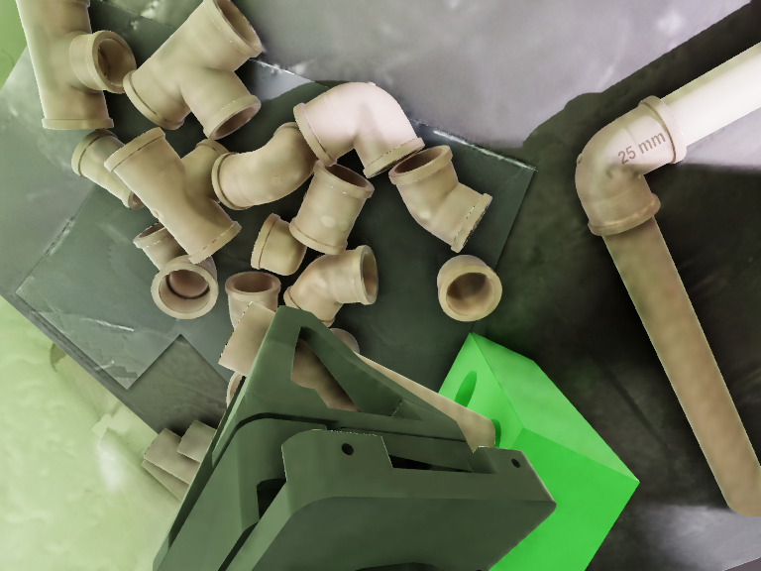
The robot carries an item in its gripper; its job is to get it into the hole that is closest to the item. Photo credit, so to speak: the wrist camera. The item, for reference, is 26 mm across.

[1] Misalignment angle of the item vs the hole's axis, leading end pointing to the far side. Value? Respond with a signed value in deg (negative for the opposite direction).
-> 9
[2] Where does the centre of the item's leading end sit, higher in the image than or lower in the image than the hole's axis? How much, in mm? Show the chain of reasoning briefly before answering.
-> Leading end at (476, 448), hole at (483, 452)
Gap along the axis ≈ 2.5 mm
Pushed straight in, it lands at (482, 450)
Its miss has a component of 1.2 px toward the top of the picture
Scale that way ≈ 2.48 px/mm
Offset = 1.2 / 2.48 = 0.5 mm
=> higher, 0.5 mm
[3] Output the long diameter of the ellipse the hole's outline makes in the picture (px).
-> 73 px
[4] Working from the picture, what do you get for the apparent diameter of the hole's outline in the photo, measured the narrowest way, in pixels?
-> 26 px
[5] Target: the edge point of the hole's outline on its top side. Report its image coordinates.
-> (495, 418)
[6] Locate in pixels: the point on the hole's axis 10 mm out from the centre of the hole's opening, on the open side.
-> (461, 442)
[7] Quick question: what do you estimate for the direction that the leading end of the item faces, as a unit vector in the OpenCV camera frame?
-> [0.87, 0.46, 0.17]
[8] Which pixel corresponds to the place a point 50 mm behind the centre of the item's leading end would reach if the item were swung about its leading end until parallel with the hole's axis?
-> (368, 397)
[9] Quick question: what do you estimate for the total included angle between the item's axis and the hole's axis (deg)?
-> 9°
